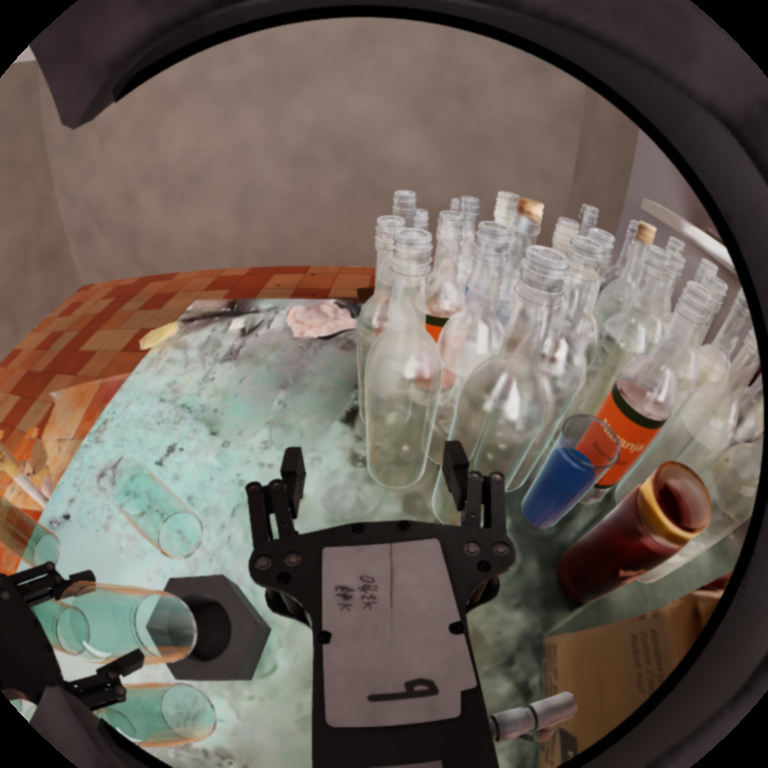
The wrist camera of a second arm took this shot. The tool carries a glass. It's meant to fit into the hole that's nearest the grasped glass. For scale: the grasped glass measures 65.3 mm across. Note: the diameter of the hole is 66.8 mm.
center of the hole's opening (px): (197, 627)
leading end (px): (164, 626)
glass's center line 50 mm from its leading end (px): (134, 625)
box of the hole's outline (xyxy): [167, 593, 231, 661]
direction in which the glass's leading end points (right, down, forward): [-0.12, 0.61, 0.78]
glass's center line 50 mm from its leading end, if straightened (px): (131, 613)
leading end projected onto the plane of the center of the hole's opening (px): (178, 631)
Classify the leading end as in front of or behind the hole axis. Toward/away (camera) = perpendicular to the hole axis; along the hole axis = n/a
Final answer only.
behind
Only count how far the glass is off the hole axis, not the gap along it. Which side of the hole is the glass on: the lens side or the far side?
the far side
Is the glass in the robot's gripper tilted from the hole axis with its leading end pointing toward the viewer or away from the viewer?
away
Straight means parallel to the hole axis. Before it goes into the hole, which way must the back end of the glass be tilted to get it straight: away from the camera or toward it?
The back end must be tilted 6° away from the camera.
